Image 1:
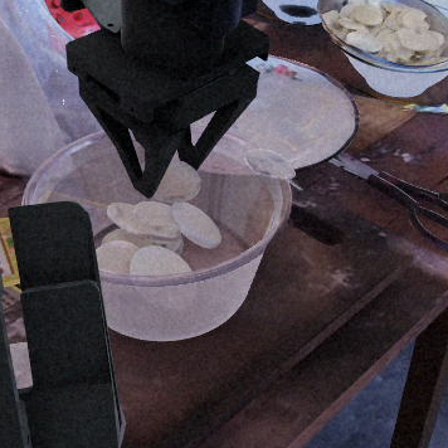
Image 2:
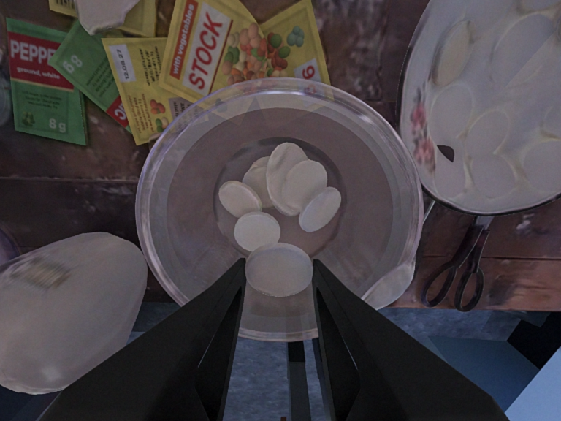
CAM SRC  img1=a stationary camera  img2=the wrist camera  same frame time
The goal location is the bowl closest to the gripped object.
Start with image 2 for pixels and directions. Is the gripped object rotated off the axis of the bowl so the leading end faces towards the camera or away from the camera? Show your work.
Leading end at (279, 268)
10 mm back along its center line: (279, 282)
If it were straight, that would be at (279, 279)
The difference has a component of 3.0 px away from the camera
At about 1.5 px/mm, that's 3.0 / 1.5 = 2.0 mm
Its back end leans asin(2.0 / 10) = 12° that way, so its leading end points towards the camera
=> towards
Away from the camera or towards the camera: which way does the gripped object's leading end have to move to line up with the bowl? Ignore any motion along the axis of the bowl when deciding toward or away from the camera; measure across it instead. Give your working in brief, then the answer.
Image 2: leading end at (279, 268), bowl at (280, 242)
Image 1: leading end at (168, 182), bowl at (159, 191)
Let g be the gap along the axis, d the offset away from image 2's camera, and s the offset to the right in image 2
s ≈ -0.6 mm
In image 2 it looks 15.1 mm out along the axis: 0.49 g + 0.87 d = 15.1
In image 1 it looks 5.3 mm out along the axis: 0.81 g - 0.44 d + 0.39 s = 5.3
Solving: g = 12.5 mm, d = 10.3 mm
=> towards
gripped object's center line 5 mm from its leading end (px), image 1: (169, 177)
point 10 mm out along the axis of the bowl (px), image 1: (158, 179)
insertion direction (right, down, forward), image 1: [-0.06, 0.72, 0.70]
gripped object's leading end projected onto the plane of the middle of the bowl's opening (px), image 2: (279, 256)
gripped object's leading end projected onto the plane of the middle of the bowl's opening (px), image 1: (170, 197)
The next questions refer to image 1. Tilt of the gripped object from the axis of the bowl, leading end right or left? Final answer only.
left
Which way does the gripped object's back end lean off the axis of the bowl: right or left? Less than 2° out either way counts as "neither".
right
